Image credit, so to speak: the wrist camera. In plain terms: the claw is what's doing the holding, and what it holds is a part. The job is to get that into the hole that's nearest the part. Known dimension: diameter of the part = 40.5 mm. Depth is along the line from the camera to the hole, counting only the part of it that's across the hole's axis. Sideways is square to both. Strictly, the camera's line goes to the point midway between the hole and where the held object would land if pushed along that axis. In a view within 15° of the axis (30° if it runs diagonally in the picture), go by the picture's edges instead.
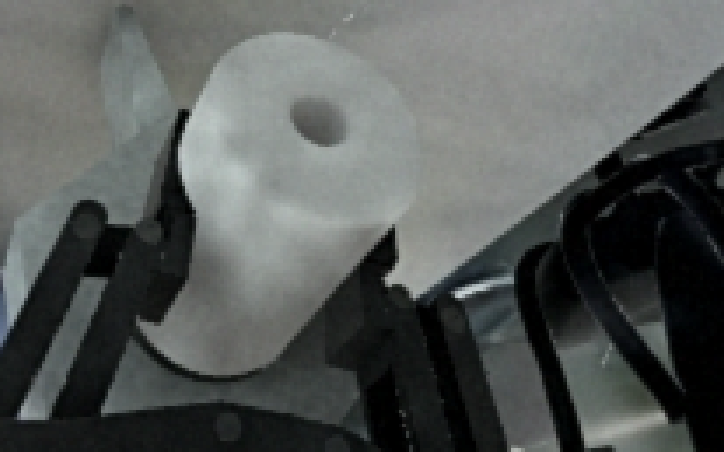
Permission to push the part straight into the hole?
Yes. It's lined up and straight, so slide it straight in.

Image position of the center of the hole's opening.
[209, 282]

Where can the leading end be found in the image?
[213, 282]

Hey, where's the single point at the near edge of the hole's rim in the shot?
[159, 365]

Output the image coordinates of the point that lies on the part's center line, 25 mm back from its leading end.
[250, 225]

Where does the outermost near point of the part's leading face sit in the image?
[166, 360]

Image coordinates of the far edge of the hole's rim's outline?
[251, 214]

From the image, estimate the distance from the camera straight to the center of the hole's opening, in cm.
18.6 cm

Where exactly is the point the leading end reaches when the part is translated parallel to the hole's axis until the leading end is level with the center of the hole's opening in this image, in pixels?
[211, 284]

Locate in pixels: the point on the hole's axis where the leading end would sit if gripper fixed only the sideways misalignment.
[211, 280]

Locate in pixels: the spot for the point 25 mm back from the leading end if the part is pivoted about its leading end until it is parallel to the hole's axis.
[247, 226]
